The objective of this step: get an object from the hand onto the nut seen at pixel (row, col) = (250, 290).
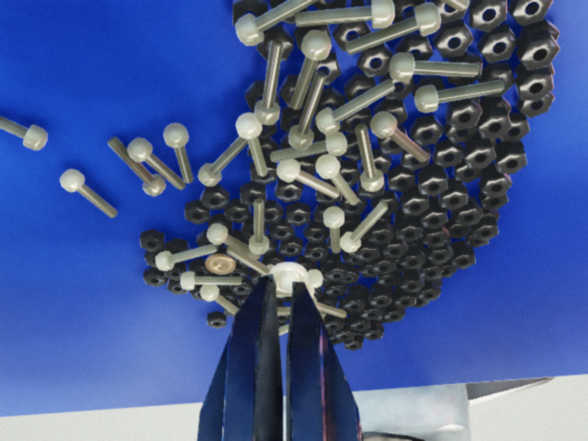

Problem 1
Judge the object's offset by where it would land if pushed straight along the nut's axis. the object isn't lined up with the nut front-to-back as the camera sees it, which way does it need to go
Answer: back, away from the camera
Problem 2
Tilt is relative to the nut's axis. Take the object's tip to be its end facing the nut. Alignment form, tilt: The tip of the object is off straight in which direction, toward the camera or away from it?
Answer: The tip is off straight by 8° away from the camera.
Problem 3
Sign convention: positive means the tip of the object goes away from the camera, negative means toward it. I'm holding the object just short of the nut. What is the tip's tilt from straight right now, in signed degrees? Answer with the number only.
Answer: 8
